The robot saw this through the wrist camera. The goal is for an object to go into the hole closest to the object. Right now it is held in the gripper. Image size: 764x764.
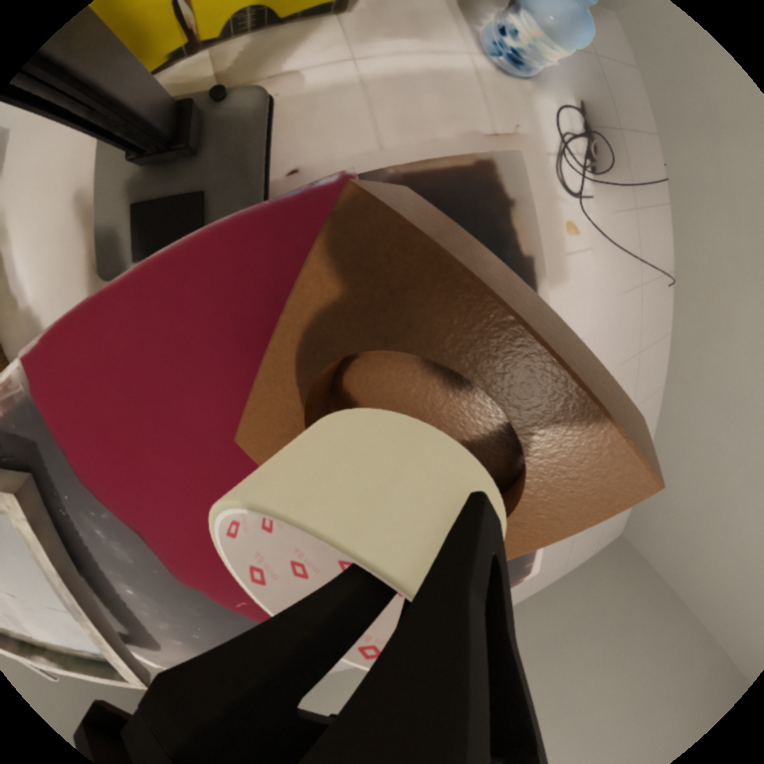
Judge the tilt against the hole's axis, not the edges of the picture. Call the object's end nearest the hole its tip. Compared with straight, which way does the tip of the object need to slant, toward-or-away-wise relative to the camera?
Toward the camera

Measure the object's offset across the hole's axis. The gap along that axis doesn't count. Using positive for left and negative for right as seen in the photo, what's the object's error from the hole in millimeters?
-5 mm

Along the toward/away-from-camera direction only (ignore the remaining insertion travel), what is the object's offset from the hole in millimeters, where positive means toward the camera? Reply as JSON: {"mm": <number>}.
{"mm": -12}

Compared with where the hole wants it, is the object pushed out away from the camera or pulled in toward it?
Pushed out
